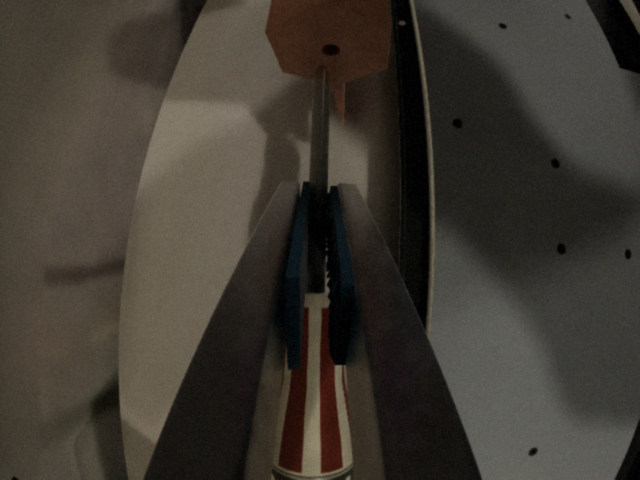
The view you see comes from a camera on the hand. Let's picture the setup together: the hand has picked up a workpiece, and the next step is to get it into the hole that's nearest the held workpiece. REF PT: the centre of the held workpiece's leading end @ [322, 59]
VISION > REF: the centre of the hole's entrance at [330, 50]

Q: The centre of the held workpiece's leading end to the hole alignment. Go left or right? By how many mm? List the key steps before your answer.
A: Leading end at [322, 59], hole at [330, 50]
Gap along the axis ≈ 3.2 mm
Pushed straight in, it lands at [322, 53]
Its miss has a component of 8.1 px left
Scale that way ≈ 2.82 px/mm
Offset = 8.1 / 2.82 = 2.9 mm
=> 2.9 mm right
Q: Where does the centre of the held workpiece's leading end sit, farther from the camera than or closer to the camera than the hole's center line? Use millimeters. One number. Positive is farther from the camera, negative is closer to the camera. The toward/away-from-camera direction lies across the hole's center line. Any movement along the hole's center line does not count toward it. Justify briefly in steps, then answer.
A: Leading end at [322, 59], hole at [330, 50]
Gap along the axis ≈ 3.2 mm
Pushed straight in, it lands at [322, 53]
Its miss has a component of 3.3 px farther from the camera
Scale that way ≈ 1.73 px/mm
Offset = 3.3 / 1.73 = 1.9 mm
=> 1.9
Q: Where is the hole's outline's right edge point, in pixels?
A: [340, 50]
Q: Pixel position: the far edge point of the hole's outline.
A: [330, 55]
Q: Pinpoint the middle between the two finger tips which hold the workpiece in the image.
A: [317, 212]
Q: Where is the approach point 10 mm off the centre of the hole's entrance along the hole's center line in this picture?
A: [330, 71]
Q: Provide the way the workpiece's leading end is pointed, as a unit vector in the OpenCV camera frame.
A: [0.03, -0.99, 0.10]
